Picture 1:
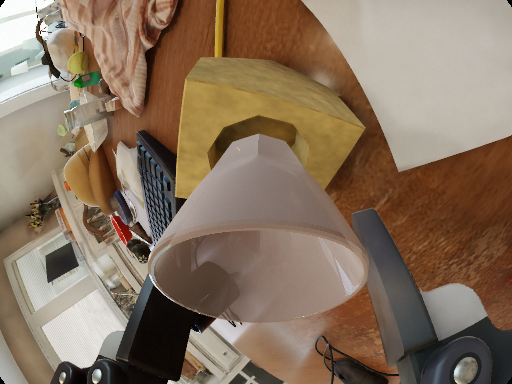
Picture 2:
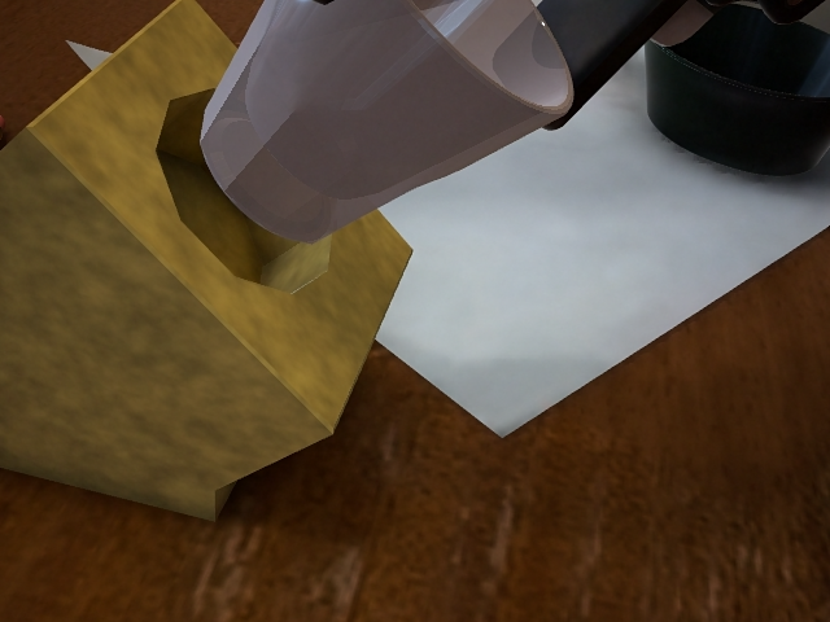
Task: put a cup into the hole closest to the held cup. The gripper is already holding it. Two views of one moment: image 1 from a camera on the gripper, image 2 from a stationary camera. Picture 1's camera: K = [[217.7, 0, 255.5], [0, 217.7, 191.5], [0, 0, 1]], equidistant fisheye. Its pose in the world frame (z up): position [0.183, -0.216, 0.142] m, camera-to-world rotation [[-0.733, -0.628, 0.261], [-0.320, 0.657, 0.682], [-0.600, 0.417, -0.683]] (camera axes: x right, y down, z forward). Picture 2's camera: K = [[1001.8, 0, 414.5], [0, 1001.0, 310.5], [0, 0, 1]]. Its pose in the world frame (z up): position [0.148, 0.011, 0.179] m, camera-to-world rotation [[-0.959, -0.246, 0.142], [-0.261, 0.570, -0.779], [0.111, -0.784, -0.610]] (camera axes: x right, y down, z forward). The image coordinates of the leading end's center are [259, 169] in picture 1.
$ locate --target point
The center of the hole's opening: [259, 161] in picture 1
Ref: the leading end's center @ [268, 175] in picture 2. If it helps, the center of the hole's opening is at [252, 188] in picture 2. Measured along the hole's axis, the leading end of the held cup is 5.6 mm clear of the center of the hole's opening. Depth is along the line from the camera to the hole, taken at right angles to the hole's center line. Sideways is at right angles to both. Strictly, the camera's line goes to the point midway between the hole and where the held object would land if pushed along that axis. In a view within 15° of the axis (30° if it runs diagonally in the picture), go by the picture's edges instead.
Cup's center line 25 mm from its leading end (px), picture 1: [259, 209]
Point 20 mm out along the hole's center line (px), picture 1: [263, 193]
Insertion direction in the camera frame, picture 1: [-0.07, -0.73, 0.67]
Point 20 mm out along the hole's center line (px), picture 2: [317, 142]
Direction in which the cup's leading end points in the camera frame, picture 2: [-0.68, 0.53, 0.50]
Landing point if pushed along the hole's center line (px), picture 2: [251, 187]
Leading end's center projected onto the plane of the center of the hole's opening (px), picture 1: [258, 161]
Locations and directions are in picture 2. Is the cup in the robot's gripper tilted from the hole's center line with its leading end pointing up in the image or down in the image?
Down
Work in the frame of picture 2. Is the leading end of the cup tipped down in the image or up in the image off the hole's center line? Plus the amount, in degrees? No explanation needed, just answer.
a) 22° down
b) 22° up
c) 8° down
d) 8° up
c
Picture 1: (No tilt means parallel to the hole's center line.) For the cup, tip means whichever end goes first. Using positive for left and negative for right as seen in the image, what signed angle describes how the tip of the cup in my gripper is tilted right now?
-4°
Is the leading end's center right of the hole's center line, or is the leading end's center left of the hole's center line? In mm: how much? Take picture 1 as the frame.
0.2 mm left
